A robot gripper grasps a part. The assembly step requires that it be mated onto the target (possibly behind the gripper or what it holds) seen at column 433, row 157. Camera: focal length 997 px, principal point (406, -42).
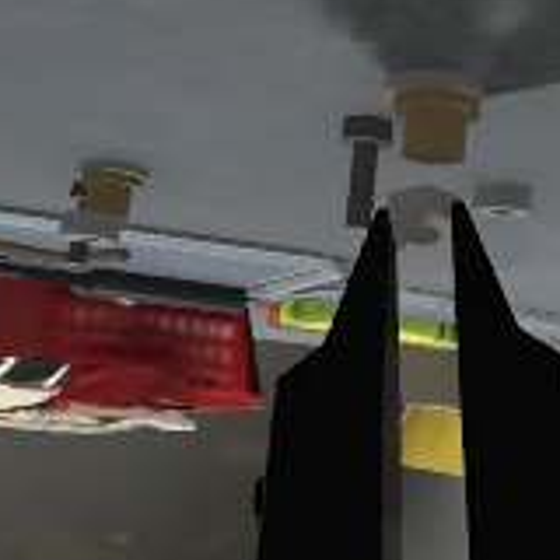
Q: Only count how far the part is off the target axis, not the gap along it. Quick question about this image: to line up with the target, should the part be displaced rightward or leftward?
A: It should be displaced rightward.
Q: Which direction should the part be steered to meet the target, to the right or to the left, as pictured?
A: It should be steered to the right.
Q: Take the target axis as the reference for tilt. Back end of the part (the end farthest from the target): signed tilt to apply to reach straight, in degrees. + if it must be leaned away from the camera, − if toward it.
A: 21°
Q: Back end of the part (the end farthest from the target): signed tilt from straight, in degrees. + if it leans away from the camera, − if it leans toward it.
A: -21°
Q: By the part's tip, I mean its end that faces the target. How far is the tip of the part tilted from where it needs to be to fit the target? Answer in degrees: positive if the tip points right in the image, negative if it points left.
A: -6°
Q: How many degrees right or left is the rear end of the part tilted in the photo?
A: 6° right.
